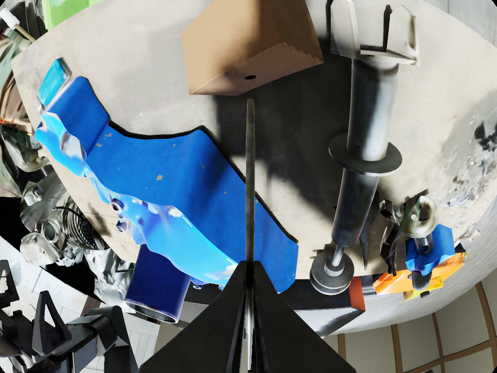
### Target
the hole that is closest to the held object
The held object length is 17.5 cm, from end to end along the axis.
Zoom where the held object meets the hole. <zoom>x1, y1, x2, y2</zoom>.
<zoom>190, 50, 310, 170</zoom>
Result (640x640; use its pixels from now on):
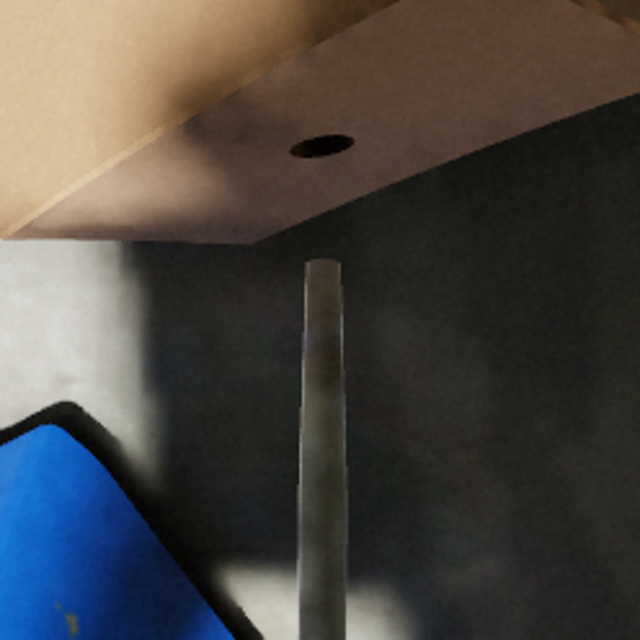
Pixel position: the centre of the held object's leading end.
(323, 263)
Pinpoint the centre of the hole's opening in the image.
(322, 146)
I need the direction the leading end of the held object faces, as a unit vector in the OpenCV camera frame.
[0.00, -0.99, -0.11]
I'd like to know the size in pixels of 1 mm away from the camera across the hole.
3.4
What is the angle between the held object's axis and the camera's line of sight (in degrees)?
72.9 degrees
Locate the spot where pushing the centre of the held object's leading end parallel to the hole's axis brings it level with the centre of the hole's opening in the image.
(301, 148)
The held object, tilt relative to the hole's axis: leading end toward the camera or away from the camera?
Away
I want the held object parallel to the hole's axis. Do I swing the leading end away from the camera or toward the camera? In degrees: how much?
Toward, 4.7 degrees
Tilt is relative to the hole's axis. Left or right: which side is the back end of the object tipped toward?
Left
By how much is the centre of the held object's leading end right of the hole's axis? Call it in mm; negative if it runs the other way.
-2
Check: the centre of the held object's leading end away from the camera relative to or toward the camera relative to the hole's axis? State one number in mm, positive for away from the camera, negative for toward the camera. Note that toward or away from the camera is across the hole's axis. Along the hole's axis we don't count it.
0
